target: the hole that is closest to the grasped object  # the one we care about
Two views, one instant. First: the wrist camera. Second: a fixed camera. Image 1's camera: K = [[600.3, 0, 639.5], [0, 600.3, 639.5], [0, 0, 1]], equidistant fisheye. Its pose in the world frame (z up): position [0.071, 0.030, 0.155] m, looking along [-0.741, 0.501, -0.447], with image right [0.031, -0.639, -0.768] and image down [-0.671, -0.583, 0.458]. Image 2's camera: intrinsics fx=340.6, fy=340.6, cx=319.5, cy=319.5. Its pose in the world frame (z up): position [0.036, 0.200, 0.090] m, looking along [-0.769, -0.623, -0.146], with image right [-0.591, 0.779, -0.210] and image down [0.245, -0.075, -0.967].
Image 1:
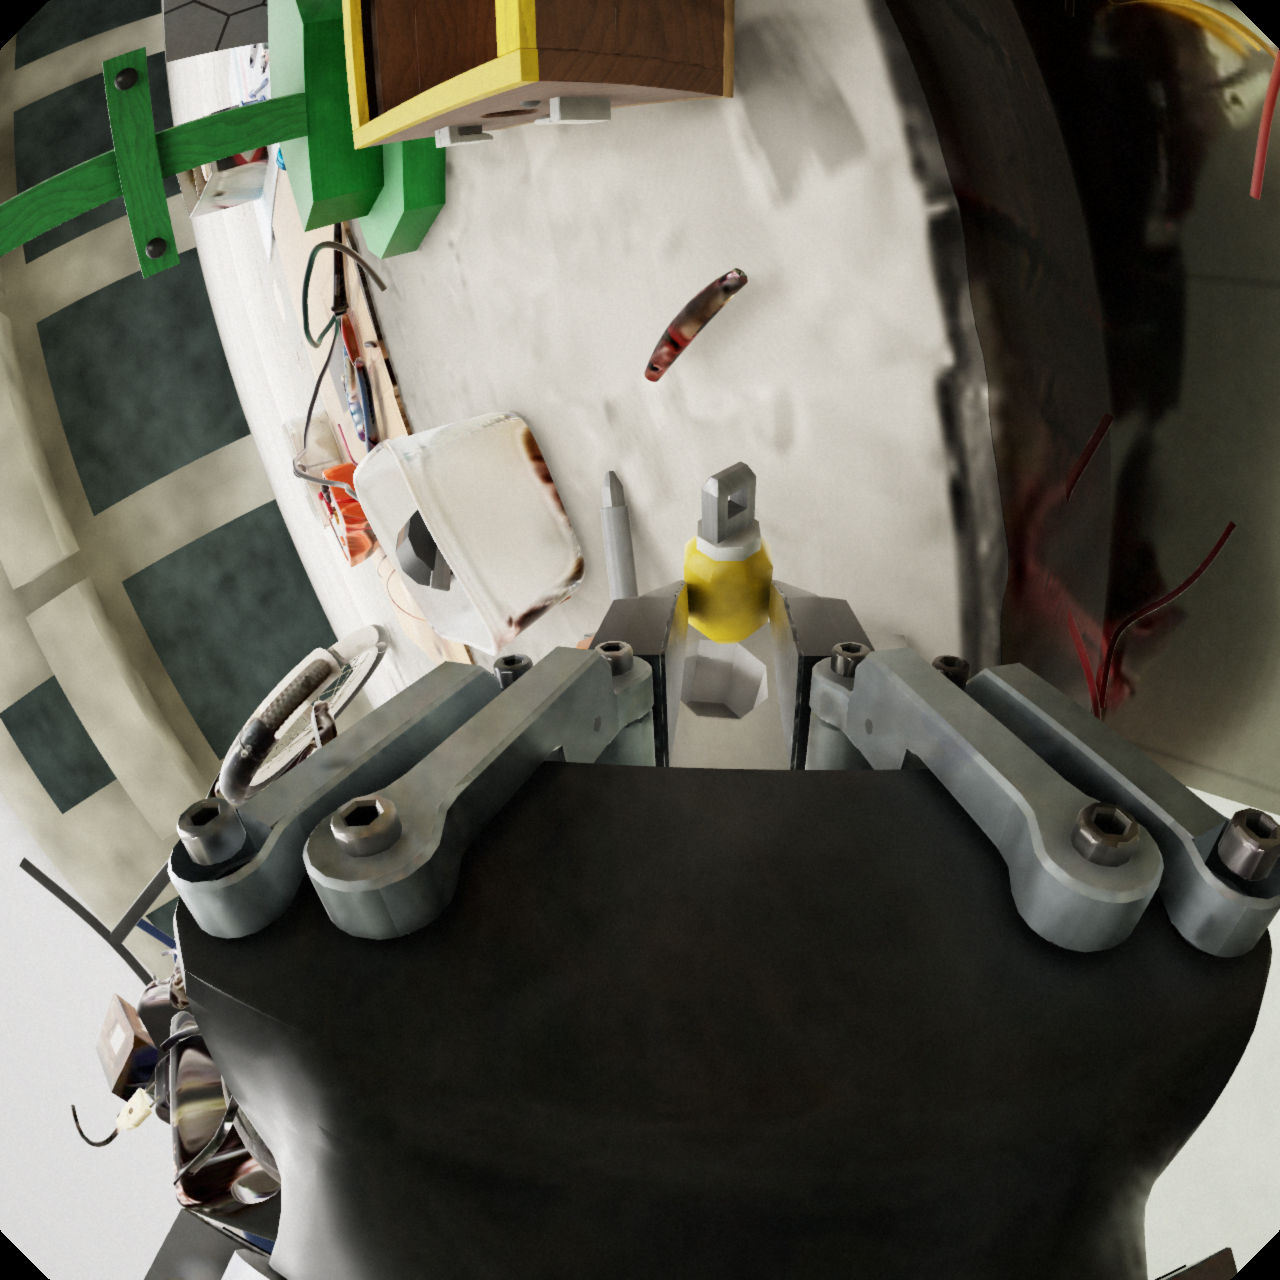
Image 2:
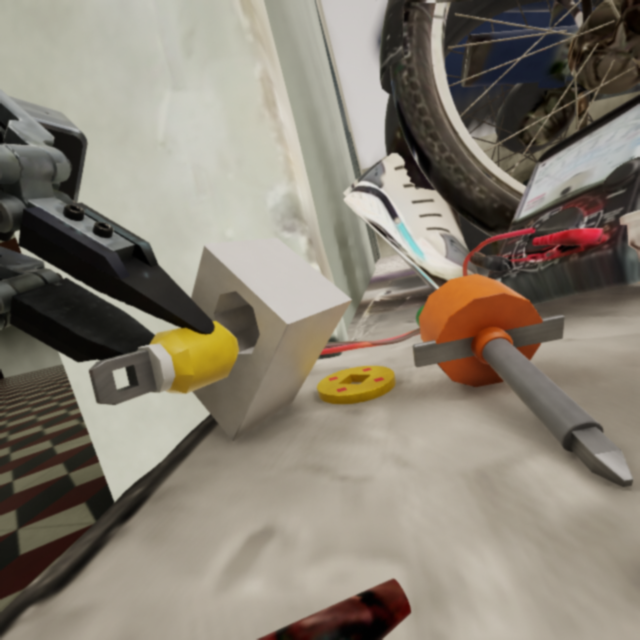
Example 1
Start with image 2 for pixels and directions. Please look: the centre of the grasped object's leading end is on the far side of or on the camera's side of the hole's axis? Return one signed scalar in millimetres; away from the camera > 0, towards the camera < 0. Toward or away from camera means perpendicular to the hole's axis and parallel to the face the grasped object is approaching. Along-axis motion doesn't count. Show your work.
Image 2: leading end at (228, 345), hole at (235, 323)
Image 1: leading end at (726, 629), hole at (718, 677)
Let g be the gap along the axis, d the offset away from image 2's camera, and s the offset downward in image 2
s ≈ 6.9 mm
In image 2 it looks 4.8 mm out along the axis: 0.8 g + 0.6 d - 0.02 s = 4.8
In image 1 it looks -0.7 mm across the axis (right is positive): 0.89 d + 0.46 s = -0.7
Solving: g = 9.4 mm, d = -4.4 mm
So: -4.4
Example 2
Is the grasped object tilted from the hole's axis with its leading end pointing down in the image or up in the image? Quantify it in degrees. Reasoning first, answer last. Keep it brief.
Leading end at (228, 345)
30 mm back along its center line: (153, 368)
If it were straight, that would be at (150, 374)
The difference has a component of 5.1 px up in the image
At about 3.32 px/mm, that's 5.1 / 3.32 = 1.5 mm
Its back end leans asin(1.5 / 30) = 3° that way, so its leading end points down in the image
So: Down, 3 degrees
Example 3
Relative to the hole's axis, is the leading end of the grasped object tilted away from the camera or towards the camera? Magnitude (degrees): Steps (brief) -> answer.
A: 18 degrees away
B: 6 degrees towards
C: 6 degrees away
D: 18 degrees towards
If it were straight, the grasped object would be seen about 55° from end-on
It's seen about 49° from end-on
Its back end leans 55 - 49 = 6° towards the camera, so its leading end points away from the camera
So: C
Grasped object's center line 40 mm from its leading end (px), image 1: (729, 496)
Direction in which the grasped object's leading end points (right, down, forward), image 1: [0.08, 0.69, 0.72]
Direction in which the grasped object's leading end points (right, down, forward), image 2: [0.53, -0.17, 0.83]
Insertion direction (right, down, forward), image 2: [0.59, -0.24, 0.77]
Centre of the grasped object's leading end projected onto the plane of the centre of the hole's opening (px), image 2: (247, 337)
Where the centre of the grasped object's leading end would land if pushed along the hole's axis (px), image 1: (721, 653)
